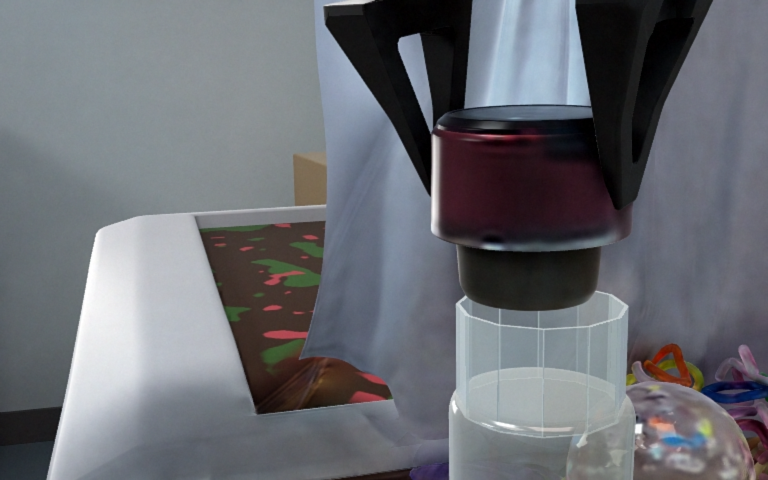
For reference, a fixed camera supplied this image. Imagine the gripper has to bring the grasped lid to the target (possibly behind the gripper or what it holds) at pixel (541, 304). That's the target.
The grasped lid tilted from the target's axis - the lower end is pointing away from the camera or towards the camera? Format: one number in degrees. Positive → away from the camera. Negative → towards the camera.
0
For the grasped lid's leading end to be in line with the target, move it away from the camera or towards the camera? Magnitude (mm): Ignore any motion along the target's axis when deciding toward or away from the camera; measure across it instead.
8 mm away
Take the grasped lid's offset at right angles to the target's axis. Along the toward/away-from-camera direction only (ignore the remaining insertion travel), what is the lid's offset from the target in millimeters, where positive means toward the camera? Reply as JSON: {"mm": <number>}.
{"mm": 8}
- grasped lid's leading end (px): (527, 294)
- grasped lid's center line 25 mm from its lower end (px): (528, 226)
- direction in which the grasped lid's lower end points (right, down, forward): [0.02, 0.98, 0.21]
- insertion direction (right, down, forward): [0.02, 0.98, 0.21]
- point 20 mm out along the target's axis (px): (542, 251)
